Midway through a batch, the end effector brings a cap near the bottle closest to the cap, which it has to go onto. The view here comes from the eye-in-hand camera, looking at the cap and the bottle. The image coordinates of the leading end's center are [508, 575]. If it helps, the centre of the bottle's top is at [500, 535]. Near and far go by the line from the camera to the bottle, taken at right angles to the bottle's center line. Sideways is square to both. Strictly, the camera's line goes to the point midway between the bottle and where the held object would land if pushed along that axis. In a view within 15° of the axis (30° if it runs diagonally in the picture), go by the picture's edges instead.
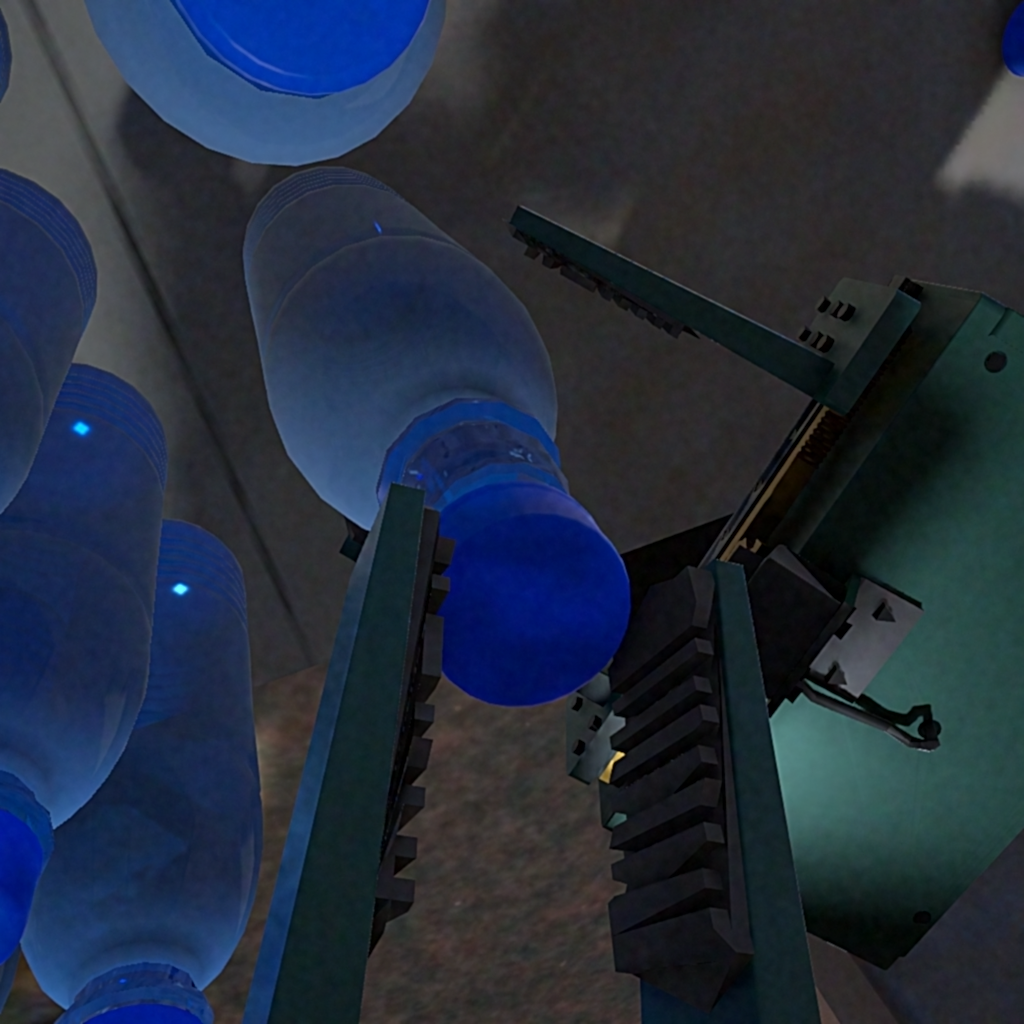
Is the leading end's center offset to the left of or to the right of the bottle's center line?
Left

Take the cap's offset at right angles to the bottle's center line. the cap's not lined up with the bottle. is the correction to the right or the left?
to the right

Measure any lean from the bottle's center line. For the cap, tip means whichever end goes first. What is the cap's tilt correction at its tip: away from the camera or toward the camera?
The tip needs 8° toward the camera.

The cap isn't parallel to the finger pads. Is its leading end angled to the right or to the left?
Left

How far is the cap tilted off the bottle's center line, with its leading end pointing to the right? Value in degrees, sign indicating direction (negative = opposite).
0

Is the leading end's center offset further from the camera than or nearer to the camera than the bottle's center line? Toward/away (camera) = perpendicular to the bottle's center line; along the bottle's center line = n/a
Further

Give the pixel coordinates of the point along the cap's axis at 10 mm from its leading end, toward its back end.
[526, 606]

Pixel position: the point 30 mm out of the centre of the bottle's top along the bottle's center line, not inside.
[571, 654]

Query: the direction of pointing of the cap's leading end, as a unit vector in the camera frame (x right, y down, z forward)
[-0.24, -0.35, 0.91]

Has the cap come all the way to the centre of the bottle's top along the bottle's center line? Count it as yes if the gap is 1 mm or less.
No

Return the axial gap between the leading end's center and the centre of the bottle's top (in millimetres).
6.9

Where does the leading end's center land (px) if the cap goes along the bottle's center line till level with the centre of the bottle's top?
[495, 552]
